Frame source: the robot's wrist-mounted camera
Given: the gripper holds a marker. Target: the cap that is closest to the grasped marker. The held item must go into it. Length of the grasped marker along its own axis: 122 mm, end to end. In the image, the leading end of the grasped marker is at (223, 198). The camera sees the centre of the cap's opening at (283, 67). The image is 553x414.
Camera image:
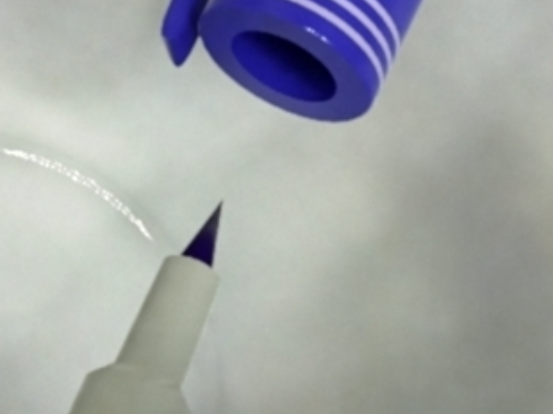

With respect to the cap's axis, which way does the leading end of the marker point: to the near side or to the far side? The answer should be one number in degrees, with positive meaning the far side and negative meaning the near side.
5
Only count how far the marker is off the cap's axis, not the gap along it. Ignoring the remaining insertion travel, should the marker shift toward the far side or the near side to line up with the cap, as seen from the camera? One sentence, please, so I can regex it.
It should shift toward the near side.
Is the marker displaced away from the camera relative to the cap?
Yes
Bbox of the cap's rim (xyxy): [231, 30, 336, 101]
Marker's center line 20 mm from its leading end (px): (142, 389)
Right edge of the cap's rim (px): (335, 94)
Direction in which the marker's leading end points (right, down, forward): [0.31, -0.83, 0.47]
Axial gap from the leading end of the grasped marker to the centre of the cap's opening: 14.1 mm
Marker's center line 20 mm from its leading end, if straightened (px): (123, 386)
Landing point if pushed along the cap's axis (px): (287, 77)
